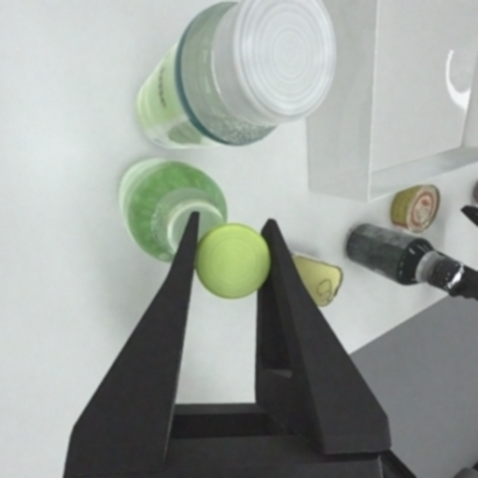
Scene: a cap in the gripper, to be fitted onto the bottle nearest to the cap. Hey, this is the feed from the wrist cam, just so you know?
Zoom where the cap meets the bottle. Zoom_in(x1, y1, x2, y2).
zoom_in(140, 170, 280, 310)
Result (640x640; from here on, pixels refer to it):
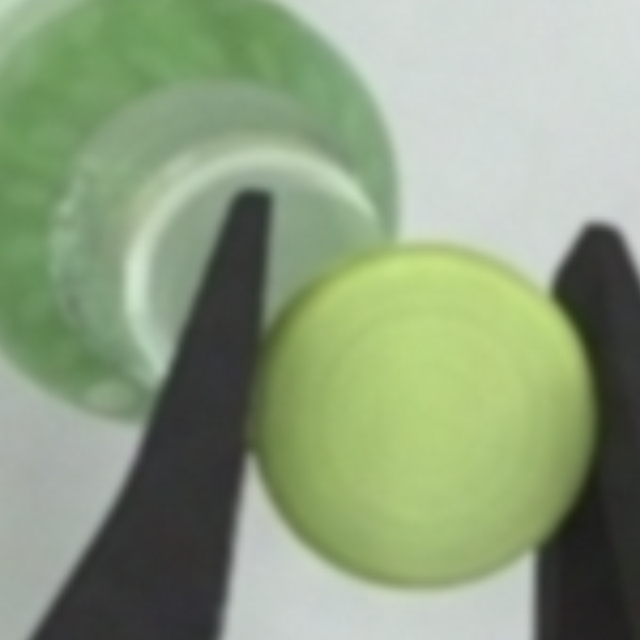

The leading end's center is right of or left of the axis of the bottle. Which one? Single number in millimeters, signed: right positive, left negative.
4.8

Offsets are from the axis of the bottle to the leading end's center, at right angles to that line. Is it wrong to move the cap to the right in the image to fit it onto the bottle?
Yes

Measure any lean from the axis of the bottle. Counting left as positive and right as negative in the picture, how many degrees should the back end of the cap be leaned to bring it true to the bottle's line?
-16.5°

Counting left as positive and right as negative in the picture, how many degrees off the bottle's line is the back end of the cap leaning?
16.5°

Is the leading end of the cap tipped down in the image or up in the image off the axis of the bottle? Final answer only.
Down

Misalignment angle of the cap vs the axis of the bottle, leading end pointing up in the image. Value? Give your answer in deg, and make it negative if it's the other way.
-18.1

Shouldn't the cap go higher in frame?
Yes

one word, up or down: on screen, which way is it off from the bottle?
down

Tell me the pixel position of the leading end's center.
(412, 406)

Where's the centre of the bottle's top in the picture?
(293, 311)

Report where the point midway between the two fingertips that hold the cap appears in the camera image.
(423, 231)

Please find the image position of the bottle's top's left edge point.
(168, 329)

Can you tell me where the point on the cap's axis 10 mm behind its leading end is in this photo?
(425, 417)

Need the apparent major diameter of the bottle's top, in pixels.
248 px

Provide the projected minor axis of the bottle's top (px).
224 px

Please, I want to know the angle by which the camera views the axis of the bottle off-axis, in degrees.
25.9 degrees

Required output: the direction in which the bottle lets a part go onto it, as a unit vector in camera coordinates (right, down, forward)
[-0.44, -0.29, 0.85]

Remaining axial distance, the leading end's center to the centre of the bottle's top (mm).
19.1 mm

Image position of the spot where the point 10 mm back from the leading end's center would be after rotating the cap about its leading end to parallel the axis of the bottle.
(460, 448)

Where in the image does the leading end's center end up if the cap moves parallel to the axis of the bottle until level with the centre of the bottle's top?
(337, 342)

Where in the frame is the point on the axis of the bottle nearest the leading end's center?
(363, 372)

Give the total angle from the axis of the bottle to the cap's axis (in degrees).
24.9 degrees
